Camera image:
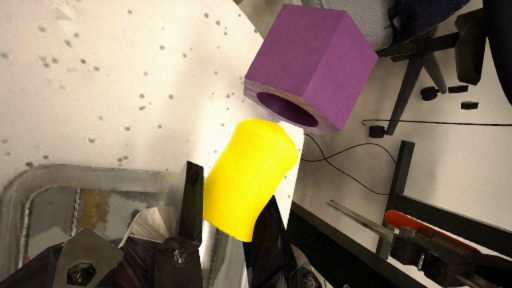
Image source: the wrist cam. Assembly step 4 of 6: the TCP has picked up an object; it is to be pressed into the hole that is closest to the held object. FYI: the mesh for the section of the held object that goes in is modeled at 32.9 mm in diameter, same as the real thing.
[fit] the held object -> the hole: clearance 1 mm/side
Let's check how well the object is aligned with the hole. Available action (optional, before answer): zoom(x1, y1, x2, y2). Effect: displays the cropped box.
zoom(110, 0, 350, 240)
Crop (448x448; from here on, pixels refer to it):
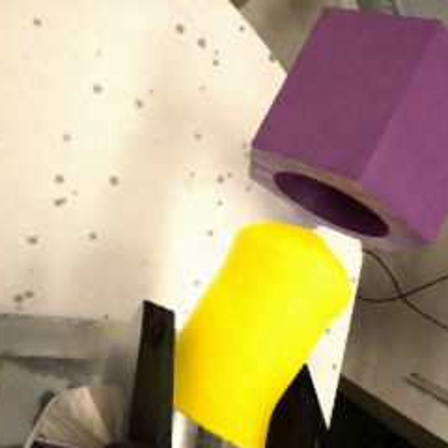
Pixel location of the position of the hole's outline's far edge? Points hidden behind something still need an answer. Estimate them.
(322,219)
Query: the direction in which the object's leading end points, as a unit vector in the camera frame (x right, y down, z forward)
[0.53, -0.82, 0.19]
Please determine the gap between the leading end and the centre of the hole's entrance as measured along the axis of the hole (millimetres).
10.9 mm
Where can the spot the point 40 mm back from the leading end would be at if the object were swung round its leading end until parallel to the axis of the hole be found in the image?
(237,378)
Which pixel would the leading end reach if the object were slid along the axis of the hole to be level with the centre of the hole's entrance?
(331,198)
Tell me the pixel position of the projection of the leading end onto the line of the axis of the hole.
(311,241)
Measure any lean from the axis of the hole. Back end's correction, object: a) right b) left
a
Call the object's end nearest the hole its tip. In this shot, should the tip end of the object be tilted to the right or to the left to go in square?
It should be tilted to the left.
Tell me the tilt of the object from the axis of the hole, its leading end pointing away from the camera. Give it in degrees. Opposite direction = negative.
7
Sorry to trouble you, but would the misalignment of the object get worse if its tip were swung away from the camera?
Yes
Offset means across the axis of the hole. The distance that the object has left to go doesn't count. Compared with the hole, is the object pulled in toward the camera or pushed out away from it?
Pulled in
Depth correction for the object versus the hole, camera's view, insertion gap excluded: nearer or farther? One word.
farther
